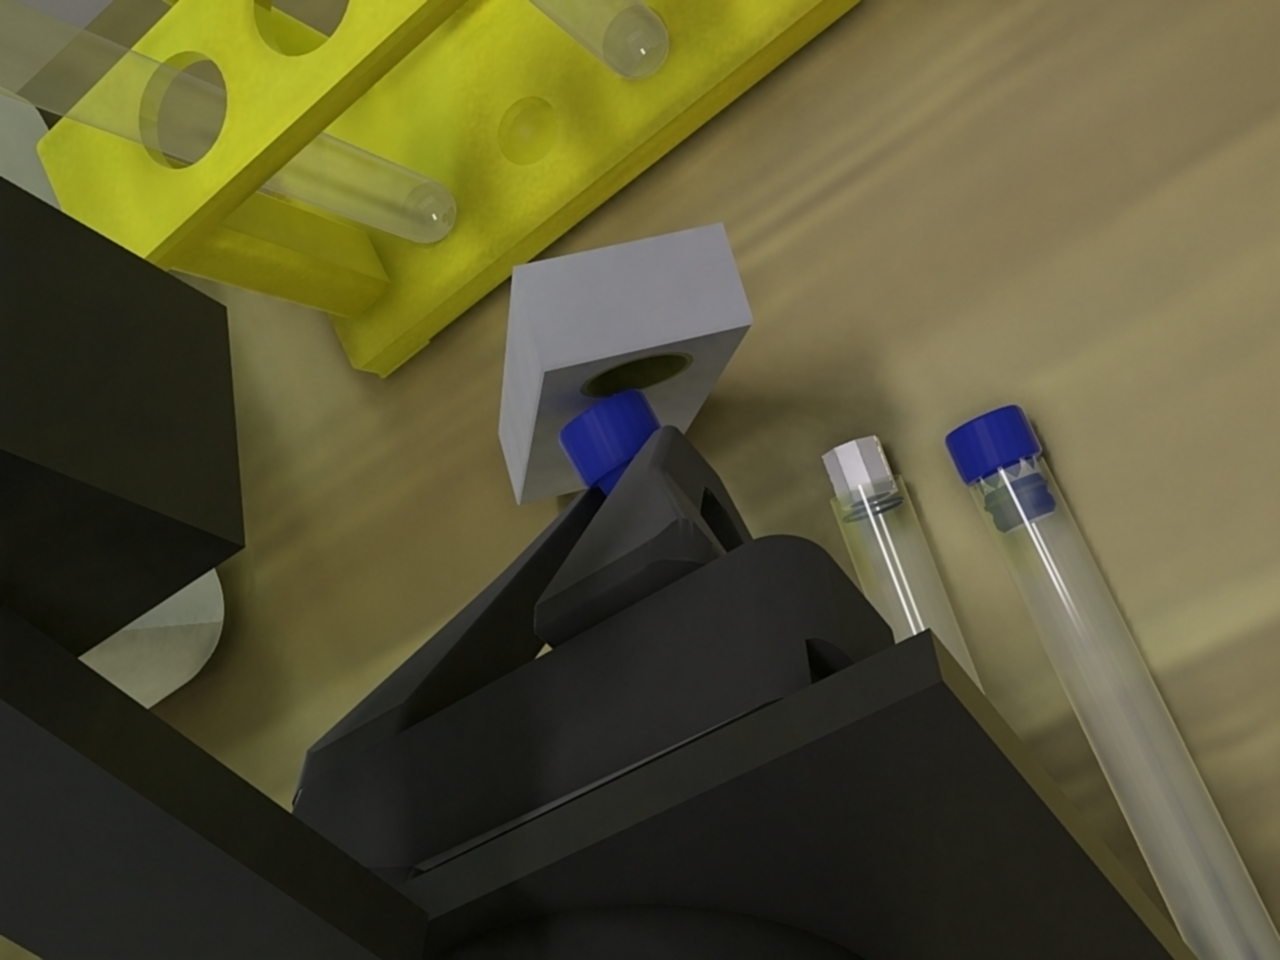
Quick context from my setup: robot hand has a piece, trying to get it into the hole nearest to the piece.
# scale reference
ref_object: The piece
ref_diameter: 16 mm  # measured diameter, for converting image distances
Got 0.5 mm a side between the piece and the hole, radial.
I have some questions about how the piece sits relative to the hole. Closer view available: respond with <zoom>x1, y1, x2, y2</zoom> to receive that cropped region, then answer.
<zoom>410, 260, 750, 600</zoom>
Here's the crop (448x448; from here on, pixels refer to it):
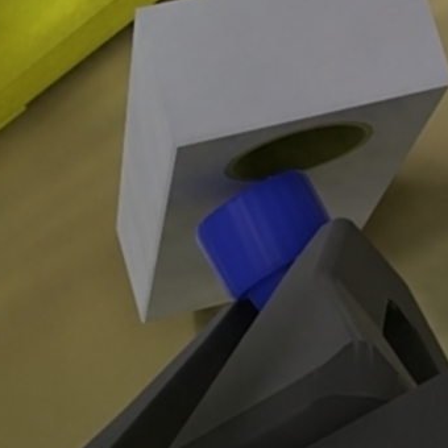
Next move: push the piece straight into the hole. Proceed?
Not yet. Tilt the piece's tail end 14° to the left and 4° toward the viewer, pivoting on its leading end. Move the piece 8 mm to the right and 5 mm toward the viewer. Then slide it straight in.
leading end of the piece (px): [248, 201]
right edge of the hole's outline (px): [365, 132]
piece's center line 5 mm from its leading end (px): [267, 235]
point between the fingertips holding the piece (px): [316, 295]
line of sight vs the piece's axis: 80°
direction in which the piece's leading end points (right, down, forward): [-0.50, -0.86, 0.11]
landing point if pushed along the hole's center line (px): [242, 180]
